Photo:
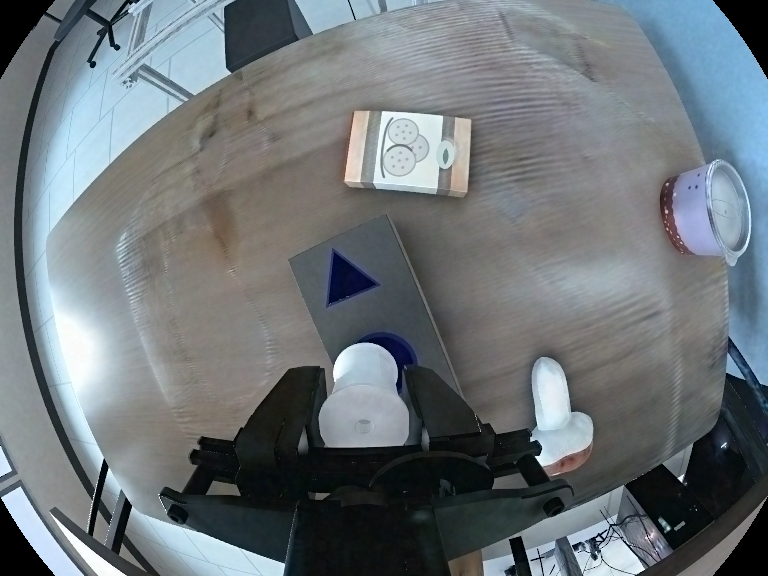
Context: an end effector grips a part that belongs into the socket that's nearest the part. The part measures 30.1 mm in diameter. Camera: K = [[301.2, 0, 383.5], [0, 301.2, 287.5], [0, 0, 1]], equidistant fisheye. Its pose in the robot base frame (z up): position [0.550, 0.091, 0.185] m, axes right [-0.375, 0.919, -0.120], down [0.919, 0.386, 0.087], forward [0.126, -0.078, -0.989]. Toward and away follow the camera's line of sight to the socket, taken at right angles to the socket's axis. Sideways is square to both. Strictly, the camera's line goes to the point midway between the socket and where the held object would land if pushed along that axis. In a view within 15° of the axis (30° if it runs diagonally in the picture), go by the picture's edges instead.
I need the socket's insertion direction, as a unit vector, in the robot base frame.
[0.00, 0.00, -1.00]
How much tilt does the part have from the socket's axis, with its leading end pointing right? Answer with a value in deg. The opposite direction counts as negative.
-9
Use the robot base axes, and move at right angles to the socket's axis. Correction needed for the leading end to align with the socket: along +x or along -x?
-x
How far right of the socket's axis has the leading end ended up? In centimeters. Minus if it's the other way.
-0.6
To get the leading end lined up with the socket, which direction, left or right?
Right
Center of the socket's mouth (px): [382, 365]
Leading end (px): [365, 372]
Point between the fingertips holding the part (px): [363, 389]
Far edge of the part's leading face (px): [354, 399]
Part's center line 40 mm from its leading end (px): [364, 413]
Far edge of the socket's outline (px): [371, 390]
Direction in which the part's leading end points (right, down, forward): [-0.05, -0.09, 0.99]
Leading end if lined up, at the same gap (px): [379, 374]
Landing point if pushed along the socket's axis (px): [369, 364]
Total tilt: 10 deg
